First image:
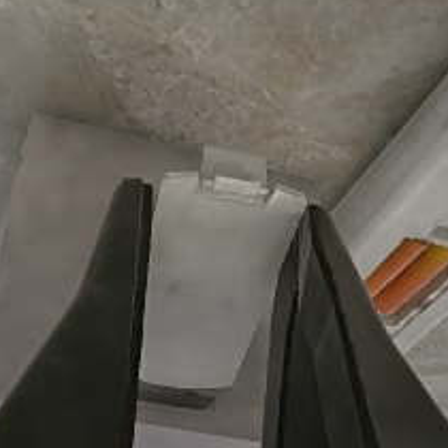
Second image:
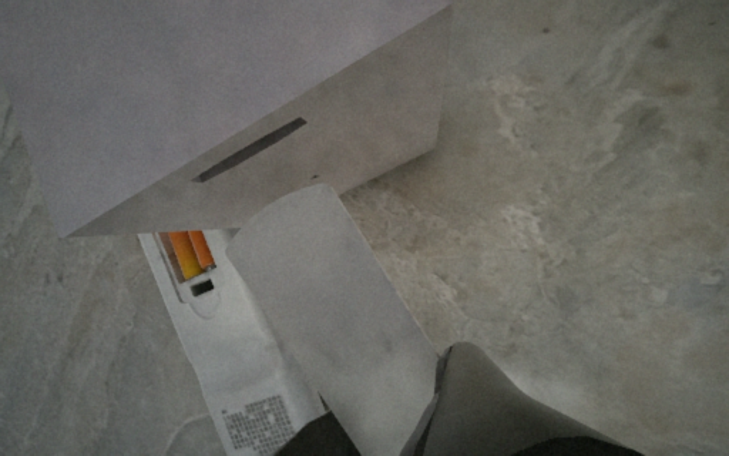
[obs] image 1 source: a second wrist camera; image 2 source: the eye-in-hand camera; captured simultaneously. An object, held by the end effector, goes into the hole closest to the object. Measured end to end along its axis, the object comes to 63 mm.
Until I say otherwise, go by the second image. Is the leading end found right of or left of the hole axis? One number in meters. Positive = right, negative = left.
-0.0004
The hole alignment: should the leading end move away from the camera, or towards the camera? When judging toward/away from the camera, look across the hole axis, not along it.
away
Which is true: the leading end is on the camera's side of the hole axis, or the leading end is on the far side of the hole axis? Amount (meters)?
0.0016 m to the camera's side
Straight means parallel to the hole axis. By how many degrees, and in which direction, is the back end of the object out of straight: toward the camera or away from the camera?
4°, away from the camera
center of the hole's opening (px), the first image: (160, 394)
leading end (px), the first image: (173, 381)
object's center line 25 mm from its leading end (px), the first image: (195, 312)
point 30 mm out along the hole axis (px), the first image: (202, 339)
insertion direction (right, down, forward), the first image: [-0.33, 0.61, 0.72]
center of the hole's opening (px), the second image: (247, 152)
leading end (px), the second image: (266, 207)
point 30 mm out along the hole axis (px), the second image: (306, 297)
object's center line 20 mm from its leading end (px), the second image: (325, 296)
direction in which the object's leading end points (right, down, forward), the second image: [-0.54, -0.84, -0.06]
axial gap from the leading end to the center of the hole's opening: 0.0118 m
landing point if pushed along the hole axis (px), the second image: (243, 149)
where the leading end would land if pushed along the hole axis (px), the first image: (157, 401)
